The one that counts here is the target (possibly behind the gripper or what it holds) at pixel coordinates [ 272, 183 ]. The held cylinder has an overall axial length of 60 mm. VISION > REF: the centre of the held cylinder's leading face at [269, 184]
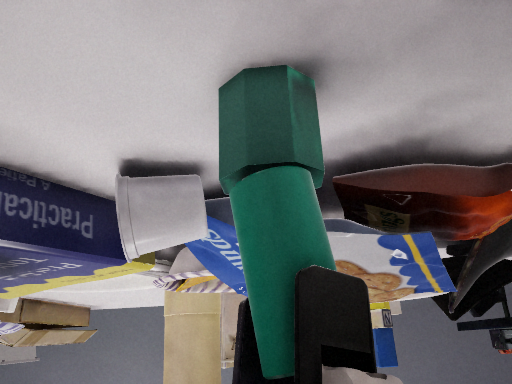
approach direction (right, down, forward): [-0.05, -0.94, 0.34]
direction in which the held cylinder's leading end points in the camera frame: [-0.23, -0.91, 0.34]
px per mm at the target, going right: 2.7
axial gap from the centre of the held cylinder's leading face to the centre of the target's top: 3.3 mm
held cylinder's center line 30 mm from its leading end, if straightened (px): [275, 269]
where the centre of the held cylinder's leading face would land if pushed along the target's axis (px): [269, 175]
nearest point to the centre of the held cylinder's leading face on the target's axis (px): [272, 191]
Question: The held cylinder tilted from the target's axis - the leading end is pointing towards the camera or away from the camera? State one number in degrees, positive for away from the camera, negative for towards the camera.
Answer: 0
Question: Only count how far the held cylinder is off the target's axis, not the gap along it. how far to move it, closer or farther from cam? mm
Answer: farther, 7.9 mm
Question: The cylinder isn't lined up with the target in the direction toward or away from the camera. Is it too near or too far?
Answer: Too near
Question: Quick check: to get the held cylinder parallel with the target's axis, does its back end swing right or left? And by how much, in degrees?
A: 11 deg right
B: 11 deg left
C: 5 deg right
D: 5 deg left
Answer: B
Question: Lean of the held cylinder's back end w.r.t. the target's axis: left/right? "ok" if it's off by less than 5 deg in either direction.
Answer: right
